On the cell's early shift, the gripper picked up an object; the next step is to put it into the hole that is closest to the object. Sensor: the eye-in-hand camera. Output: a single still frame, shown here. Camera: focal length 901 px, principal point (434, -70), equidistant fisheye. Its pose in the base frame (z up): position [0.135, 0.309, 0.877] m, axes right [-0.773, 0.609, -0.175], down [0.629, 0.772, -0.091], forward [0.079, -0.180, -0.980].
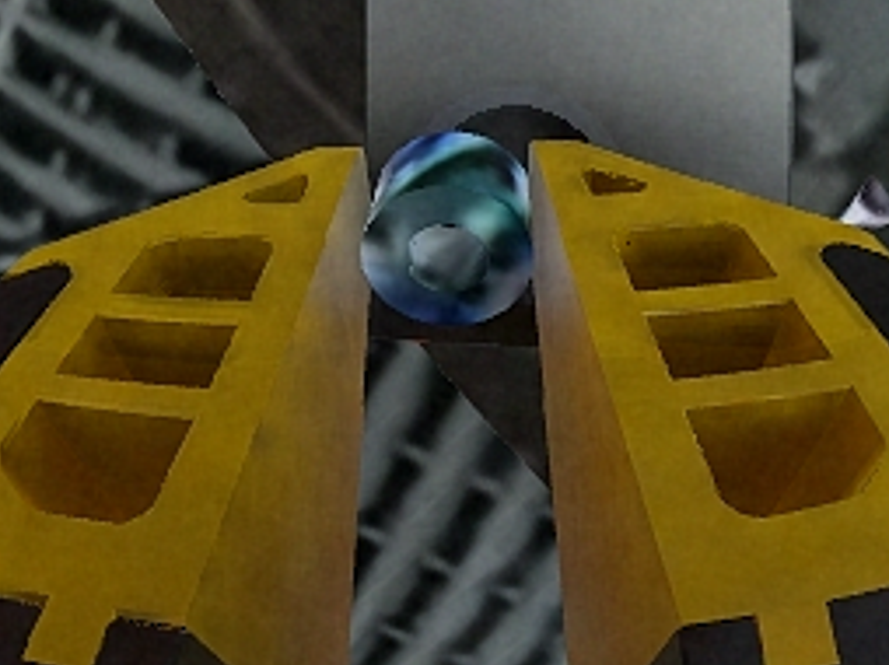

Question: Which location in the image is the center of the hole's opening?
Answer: (515, 197)
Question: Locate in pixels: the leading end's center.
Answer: (454, 196)
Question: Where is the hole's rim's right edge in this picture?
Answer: (608, 197)
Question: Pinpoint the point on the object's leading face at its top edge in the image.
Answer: (453, 127)
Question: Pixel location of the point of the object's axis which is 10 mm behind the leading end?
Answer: (449, 243)
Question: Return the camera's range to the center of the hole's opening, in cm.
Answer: 11.4 cm
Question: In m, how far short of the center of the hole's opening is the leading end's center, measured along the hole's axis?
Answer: Unclear when looking along the axis: about 0.0000 to 0.0110 m. A side view would settle it.
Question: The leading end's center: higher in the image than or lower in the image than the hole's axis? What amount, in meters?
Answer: Higher, 0.0017 m
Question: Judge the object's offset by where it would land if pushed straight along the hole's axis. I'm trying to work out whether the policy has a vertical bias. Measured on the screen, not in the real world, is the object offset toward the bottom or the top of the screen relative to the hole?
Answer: Top
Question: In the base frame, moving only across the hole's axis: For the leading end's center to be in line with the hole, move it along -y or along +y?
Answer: +y
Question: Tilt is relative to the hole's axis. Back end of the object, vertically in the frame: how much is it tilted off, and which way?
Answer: 19°, down
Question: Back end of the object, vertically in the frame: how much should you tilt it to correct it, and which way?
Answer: 19°, up
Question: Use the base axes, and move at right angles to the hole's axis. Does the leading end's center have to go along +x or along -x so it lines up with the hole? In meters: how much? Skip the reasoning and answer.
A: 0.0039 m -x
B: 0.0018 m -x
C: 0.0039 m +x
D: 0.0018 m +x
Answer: A
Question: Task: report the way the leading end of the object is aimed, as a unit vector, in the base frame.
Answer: [-0.14, -0.31, -0.94]
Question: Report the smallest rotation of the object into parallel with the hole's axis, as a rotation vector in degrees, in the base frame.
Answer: [18, -8, 0]
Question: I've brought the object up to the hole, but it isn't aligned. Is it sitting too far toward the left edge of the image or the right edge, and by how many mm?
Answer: The left edge, 6.3 mm
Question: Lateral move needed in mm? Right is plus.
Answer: 6.3 mm
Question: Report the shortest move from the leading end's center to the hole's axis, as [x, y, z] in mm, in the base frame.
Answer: [-3.9, 5.2, 0.0]
